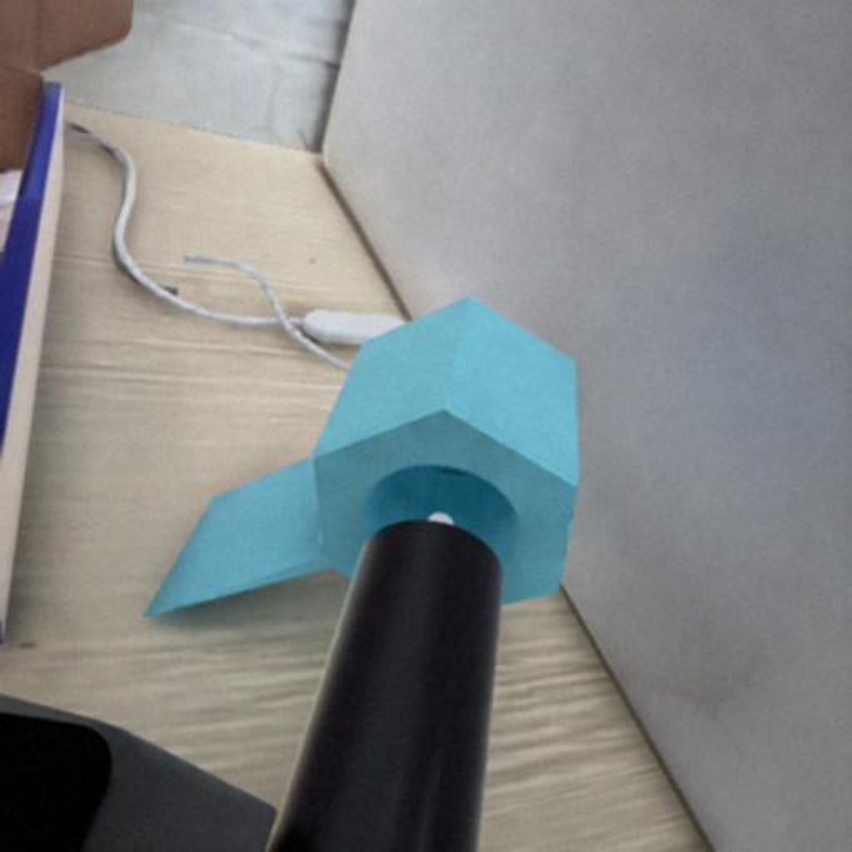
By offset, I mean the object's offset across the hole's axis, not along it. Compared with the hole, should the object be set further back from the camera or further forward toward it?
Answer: Further back
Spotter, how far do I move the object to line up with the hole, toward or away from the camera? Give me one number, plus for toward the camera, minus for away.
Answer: -2.5 mm
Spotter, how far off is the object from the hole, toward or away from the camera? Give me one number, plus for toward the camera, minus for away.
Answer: +2.5 mm
